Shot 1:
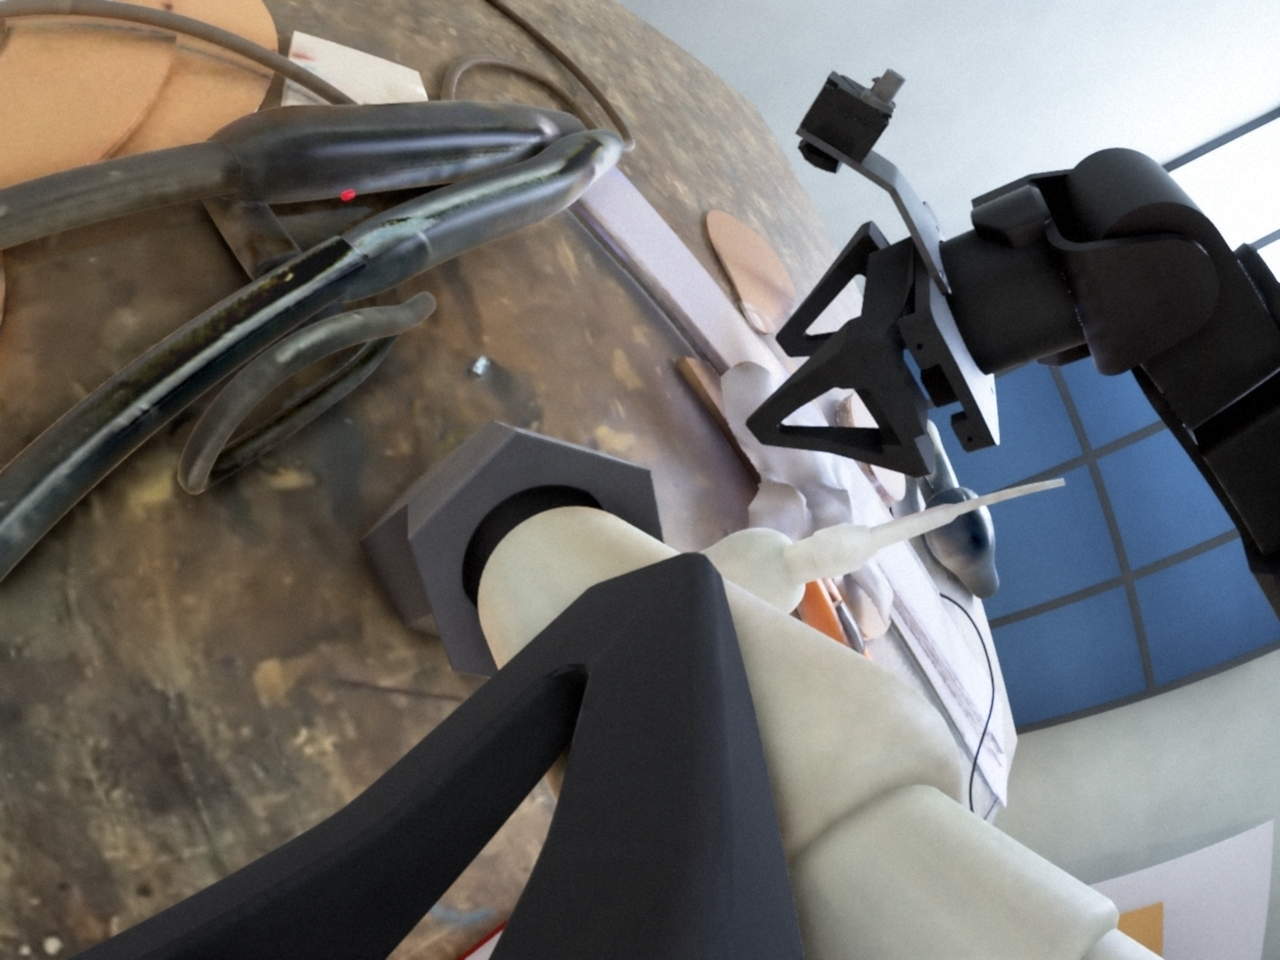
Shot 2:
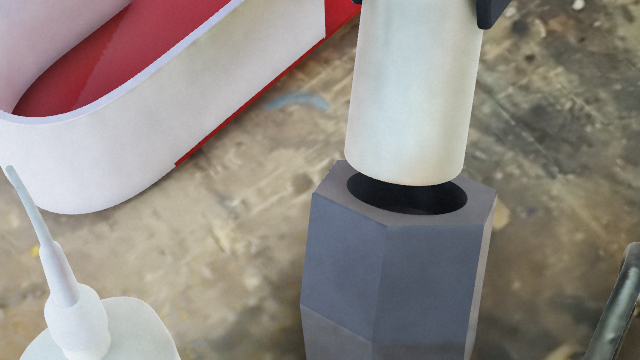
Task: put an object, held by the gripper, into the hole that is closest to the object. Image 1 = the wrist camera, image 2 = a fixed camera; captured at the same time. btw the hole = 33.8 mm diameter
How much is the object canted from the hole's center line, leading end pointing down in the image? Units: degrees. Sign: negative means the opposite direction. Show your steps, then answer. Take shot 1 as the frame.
Leading end at [567, 594]
50 mm back along its center line: [697, 737]
If it were straight, that would be at [691, 744]
The difference has a component of 5.4 px up in the image
At about 7.48 px/mm, that's 5.4 / 7.48 = 0.7 mm
Its back end leans asin(0.7 / 50) = 1° that way, so its leading end points down in the image
So: +1
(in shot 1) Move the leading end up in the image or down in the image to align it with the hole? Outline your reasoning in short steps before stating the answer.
Leading end at [567, 594], hole at [551, 573]
Gap along the axis ≈ 7.2 mm
Pushed straight in, it lands at [557, 582]
Its miss has a component of 9.7 px down in the image
Scale that way ≈ 4.99 px/mm
Offset = 9.7 / 4.99 = 1.9 mm
So: Up
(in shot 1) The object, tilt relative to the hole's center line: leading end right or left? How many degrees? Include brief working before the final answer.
Leading end at [567, 594]
50 mm back along its center line: [697, 737]
If it were straight, that would be at [691, 744]
The difference has a component of 5.1 px right
At about 8.61 px/mm, that's 5.1 / 8.61 = 0.6 mm
Its back end leans asin(0.6 / 50) = 1° that way, so its leading end points left
So: 1° left
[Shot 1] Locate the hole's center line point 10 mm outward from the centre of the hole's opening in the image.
[564, 590]
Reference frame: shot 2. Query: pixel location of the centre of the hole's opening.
[407, 190]
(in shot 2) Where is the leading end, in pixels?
[402, 164]
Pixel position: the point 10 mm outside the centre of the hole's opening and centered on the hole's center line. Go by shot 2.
[411, 157]
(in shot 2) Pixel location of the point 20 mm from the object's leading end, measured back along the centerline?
[411, 96]
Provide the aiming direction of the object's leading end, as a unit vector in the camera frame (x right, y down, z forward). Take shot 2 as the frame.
[-0.10, 0.92, 0.38]
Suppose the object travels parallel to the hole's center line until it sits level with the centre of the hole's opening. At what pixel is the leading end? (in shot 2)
[399, 188]
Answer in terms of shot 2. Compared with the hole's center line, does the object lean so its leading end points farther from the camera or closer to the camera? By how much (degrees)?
1° farther
